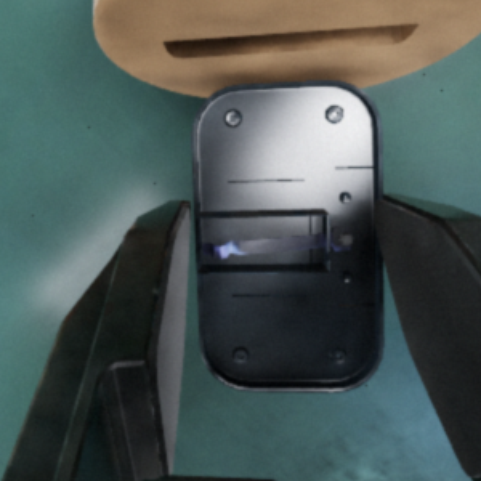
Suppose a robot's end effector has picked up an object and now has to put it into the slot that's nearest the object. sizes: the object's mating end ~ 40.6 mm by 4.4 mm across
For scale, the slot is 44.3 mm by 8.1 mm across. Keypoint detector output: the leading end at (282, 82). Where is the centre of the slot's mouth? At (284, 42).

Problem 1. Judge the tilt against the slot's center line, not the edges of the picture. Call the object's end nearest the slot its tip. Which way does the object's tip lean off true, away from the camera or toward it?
Toward
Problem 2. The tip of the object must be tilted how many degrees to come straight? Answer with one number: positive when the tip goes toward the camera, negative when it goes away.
-16°
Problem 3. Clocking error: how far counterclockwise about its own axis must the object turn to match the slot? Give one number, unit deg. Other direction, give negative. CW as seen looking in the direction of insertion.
3
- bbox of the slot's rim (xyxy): [165, 24, 419, 57]
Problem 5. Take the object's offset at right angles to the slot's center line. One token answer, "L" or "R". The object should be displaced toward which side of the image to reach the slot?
R
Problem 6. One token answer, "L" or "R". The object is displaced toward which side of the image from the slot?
L
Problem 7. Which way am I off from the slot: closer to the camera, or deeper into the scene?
Deeper into the scene.
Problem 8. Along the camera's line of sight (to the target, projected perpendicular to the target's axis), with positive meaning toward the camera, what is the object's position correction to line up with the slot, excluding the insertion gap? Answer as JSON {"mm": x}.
{"mm": 16.1}
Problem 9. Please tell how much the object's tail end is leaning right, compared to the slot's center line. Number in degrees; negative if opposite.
-1
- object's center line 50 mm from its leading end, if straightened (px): (294, 324)
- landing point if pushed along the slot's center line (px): (282, 74)
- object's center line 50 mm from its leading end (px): (288, 305)
